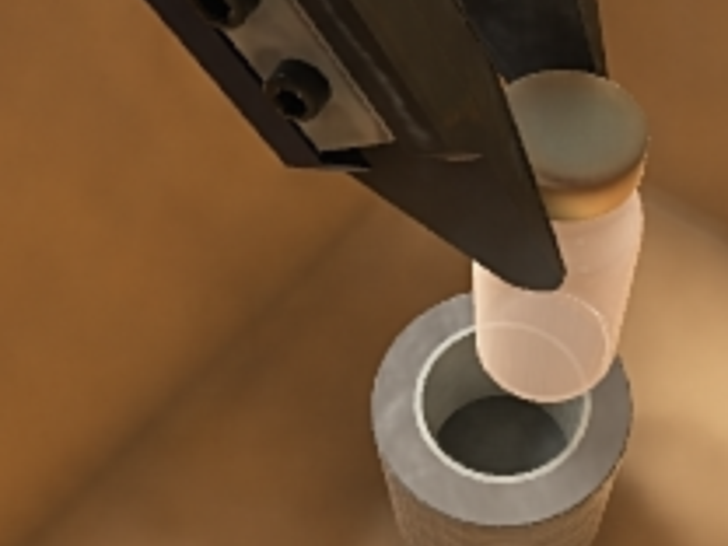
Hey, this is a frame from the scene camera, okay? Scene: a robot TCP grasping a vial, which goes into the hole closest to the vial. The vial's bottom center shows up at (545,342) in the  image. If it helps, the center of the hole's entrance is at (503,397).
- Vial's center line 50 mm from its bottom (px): (566,135)
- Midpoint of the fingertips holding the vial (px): (572,219)
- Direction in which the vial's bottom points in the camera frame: [-0.04, 0.58, 0.81]
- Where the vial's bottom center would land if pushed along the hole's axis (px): (545,346)

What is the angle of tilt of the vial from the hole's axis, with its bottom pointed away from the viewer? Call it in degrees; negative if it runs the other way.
-1

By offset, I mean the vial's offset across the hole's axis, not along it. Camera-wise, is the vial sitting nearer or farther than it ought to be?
farther

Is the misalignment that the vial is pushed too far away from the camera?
Yes
